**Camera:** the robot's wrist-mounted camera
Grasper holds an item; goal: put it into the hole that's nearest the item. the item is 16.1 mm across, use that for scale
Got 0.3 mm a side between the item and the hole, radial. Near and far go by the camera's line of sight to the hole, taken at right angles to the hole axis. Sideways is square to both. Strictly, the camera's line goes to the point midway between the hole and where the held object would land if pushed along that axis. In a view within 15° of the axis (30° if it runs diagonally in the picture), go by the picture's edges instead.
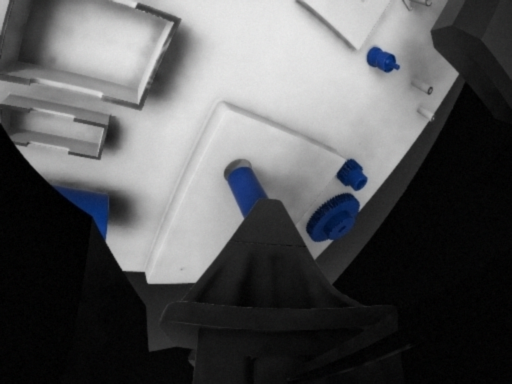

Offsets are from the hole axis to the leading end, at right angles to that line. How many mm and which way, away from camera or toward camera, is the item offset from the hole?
3 mm away from the camera.
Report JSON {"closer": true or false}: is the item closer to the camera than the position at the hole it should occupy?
{"closer": false}
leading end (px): [240, 177]
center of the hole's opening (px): [238, 171]
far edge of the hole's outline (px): [243, 180]
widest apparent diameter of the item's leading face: 28 px
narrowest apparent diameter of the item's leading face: 20 px
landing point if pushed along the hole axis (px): [239, 174]
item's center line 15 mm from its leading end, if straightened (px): [251, 194]
